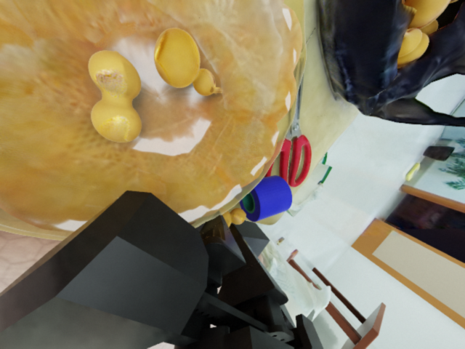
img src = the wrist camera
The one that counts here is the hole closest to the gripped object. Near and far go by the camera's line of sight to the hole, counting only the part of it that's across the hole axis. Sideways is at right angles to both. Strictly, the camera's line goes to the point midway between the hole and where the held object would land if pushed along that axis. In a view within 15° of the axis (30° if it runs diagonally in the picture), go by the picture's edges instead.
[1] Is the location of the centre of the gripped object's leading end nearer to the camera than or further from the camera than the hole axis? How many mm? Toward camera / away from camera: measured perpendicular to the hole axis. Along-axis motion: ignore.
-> Can't tell exactly from this view: probably between 11.0 mm nearer and 1.0 mm further. I'd look again from closer, or from another side.
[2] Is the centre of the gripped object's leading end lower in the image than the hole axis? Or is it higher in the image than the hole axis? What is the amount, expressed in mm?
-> 14.4 mm lower
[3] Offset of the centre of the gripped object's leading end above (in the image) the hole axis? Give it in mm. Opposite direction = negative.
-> -14.4
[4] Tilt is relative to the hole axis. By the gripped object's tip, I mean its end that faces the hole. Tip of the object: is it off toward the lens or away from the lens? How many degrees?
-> Toward the lens, 15.1°
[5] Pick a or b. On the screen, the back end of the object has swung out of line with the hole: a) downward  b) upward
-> b
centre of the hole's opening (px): [247, 201]
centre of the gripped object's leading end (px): [246, 214]
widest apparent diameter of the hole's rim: 20 px
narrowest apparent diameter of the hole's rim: 10 px
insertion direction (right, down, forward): [0.90, -0.15, 0.42]
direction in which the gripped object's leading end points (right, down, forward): [0.98, -0.14, 0.15]
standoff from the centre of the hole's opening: 10.2 mm
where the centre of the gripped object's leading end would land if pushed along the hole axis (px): [253, 212]
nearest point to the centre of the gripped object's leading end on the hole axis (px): [241, 203]
